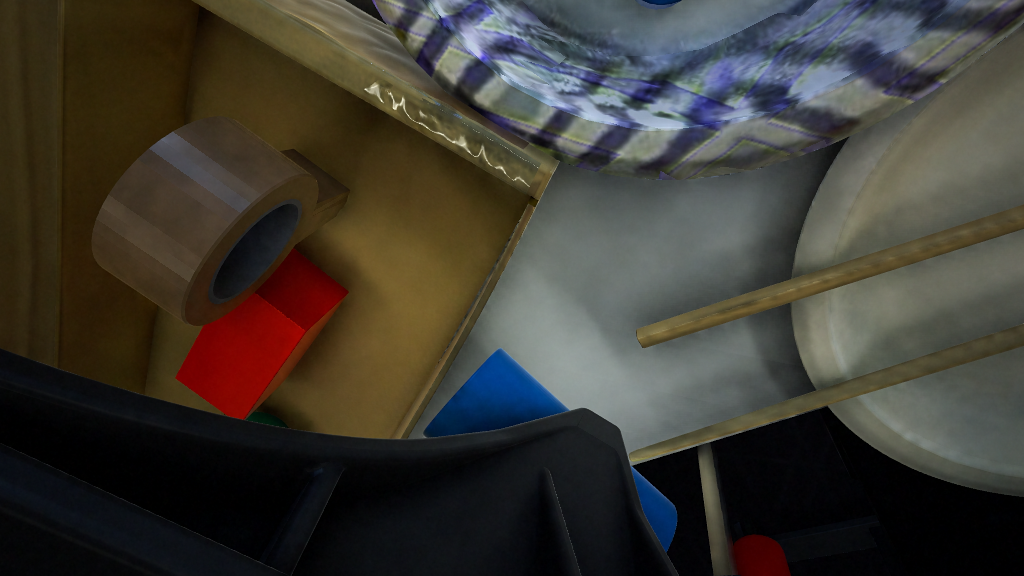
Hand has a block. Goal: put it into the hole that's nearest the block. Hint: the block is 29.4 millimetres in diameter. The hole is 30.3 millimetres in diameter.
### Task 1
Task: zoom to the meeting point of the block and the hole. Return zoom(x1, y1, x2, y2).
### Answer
zoom(80, 120, 500, 540)
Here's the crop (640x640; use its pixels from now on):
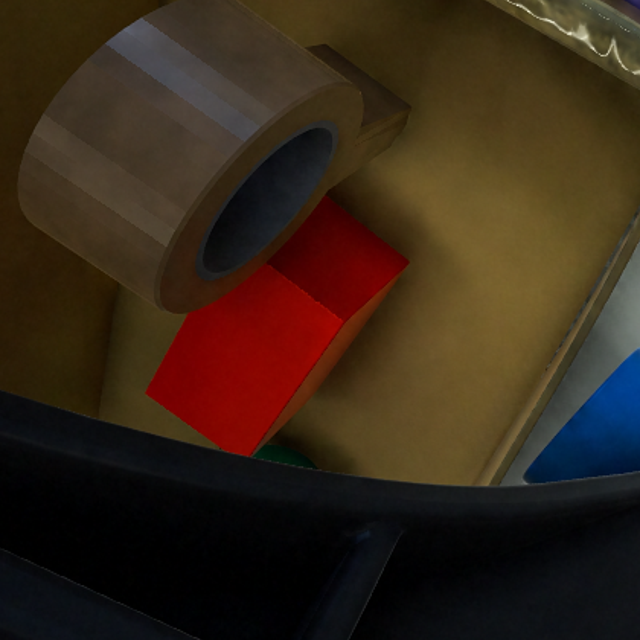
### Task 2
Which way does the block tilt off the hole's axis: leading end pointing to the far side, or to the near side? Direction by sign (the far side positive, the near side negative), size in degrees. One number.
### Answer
9.8
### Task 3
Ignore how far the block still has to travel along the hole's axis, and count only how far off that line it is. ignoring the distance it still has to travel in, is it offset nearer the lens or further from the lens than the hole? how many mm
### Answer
nearer the lens, 6.2 mm
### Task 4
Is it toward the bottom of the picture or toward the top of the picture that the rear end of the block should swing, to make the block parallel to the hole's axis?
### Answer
Up
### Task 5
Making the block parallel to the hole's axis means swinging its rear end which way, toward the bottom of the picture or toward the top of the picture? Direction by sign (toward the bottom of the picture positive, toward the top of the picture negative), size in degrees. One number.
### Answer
-7.7
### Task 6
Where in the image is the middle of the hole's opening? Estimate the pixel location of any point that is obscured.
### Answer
(271, 200)
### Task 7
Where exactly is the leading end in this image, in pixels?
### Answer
(582, 410)
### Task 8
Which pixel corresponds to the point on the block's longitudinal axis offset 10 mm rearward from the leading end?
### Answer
(625, 450)
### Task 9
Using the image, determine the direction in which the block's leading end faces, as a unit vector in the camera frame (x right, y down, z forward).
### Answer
[-0.74, -0.66, 0.09]
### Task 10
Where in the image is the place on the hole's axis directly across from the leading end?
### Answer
(574, 412)
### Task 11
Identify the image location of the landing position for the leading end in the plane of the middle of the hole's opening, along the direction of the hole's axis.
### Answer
(265, 188)
